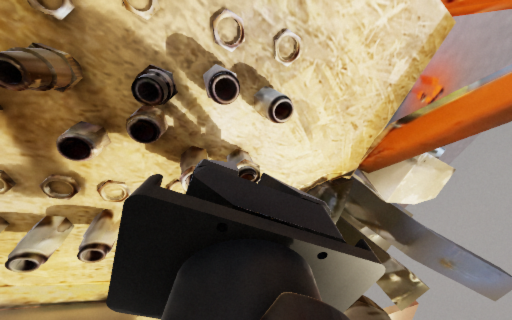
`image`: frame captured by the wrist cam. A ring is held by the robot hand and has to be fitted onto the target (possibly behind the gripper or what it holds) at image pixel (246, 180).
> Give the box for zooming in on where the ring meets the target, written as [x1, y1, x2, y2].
[200, 120, 300, 220]
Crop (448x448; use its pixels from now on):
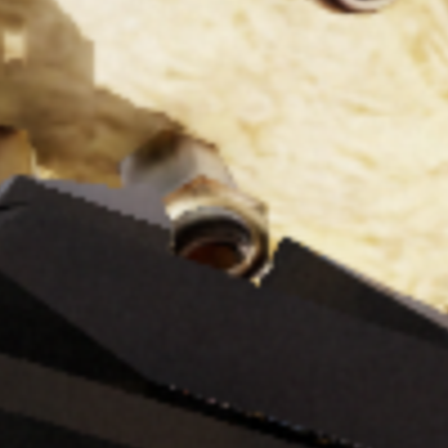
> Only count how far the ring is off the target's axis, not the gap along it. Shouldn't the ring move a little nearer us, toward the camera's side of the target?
No
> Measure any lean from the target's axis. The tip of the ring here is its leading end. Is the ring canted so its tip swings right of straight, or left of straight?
Right
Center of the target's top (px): (208, 272)
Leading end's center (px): (208, 236)
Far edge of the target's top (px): (223, 306)
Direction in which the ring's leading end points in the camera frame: [-0.01, -0.47, 0.88]
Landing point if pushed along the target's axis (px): (204, 226)
